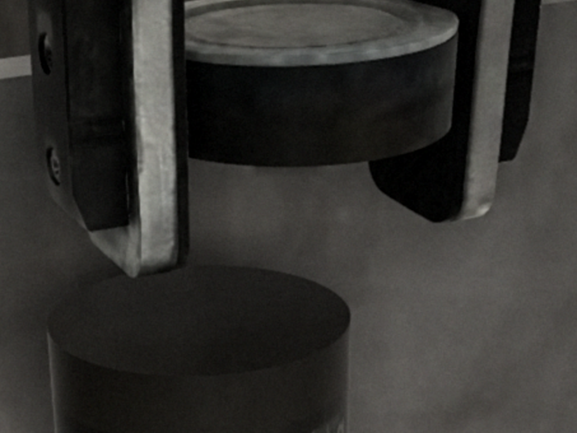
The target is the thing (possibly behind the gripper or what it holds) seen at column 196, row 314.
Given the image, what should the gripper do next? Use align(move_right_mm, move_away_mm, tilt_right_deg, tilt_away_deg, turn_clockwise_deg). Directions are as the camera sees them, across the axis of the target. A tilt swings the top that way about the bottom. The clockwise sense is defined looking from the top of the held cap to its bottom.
align(-12.3, -7.1, -1, 2, 0)
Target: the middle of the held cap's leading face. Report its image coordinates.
(288, 120)
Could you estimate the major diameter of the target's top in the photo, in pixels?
303
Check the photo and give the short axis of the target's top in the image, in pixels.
111
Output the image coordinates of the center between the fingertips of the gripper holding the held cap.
(281, 238)
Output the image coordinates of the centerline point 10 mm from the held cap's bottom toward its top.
(290, 43)
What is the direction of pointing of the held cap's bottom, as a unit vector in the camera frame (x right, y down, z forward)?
[0.06, 0.91, 0.41]
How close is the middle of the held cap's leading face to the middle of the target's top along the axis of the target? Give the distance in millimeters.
24.2 mm
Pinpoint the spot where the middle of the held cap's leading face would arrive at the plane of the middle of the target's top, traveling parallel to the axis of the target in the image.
(288, 294)
